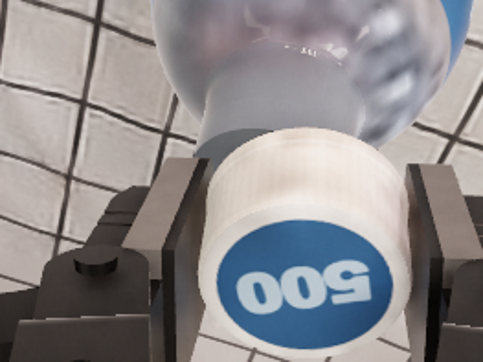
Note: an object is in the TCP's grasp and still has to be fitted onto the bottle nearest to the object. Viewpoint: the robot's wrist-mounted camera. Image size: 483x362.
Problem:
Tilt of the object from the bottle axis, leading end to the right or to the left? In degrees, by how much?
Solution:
5° left
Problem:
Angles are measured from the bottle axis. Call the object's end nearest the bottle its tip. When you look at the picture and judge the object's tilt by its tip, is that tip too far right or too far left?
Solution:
The tip is too far left.
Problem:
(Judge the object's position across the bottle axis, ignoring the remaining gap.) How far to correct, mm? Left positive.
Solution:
7.3 mm
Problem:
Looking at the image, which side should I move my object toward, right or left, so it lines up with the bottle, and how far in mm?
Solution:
Left, 7.3 mm
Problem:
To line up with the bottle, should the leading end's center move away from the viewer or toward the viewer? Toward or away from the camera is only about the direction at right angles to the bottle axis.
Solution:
Away
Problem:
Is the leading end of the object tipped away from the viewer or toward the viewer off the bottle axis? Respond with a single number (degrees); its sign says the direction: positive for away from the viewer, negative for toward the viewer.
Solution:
10
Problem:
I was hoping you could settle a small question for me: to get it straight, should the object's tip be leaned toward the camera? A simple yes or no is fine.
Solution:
Yes
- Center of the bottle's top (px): [265, 185]
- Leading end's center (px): [307, 210]
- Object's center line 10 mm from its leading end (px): [305, 253]
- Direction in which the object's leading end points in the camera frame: [0.04, -0.56, 0.82]
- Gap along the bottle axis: 6.1 mm
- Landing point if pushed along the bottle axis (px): [312, 182]
